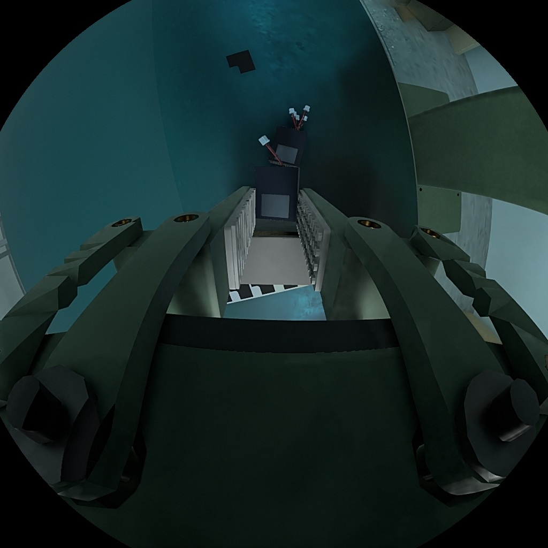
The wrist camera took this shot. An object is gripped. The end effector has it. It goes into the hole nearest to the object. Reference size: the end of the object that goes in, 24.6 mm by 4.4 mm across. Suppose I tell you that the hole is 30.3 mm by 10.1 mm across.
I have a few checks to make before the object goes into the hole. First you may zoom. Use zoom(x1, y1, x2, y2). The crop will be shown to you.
zoom(170, 100, 350, 280)
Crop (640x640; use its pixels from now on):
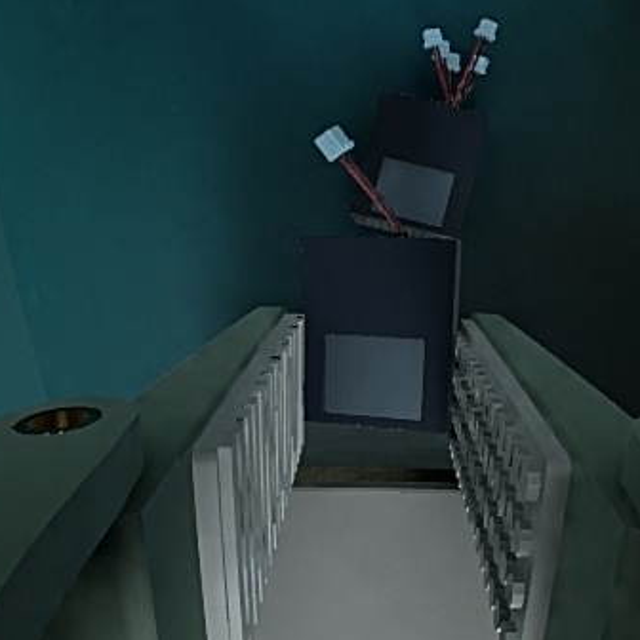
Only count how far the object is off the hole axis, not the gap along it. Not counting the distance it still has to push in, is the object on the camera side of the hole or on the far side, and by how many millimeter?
On the camera side, 8 mm.
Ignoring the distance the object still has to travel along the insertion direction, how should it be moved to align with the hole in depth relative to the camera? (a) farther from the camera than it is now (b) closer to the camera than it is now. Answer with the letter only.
a
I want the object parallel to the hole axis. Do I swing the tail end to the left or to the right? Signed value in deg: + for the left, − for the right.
1.0
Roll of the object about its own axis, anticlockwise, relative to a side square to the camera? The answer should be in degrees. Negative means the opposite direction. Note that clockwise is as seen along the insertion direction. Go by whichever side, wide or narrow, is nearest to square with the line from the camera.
-15.8
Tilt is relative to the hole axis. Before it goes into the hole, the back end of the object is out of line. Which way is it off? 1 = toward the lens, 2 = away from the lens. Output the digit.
1
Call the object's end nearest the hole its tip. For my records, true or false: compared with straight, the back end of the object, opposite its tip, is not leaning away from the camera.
True
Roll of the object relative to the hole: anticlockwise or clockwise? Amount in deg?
clockwise, 15.9°
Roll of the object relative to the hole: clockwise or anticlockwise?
clockwise
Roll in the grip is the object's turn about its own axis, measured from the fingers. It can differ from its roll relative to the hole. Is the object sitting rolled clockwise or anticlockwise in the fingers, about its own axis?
clockwise
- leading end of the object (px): [374, 424]
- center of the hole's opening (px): [376, 474]
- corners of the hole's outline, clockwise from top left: [293, 467], [459, 469], [465, 483], [287, 480]
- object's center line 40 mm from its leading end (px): [382, 178]
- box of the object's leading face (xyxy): [299, 416, 451, 434]
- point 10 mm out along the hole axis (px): [377, 418]
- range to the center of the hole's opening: 13.4 cm
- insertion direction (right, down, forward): [-0.01, 0.91, 0.41]
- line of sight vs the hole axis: 76.4°
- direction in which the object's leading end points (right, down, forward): [-0.03, 0.90, 0.44]
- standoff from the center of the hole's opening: 0.010 m
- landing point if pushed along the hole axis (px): [373, 485]
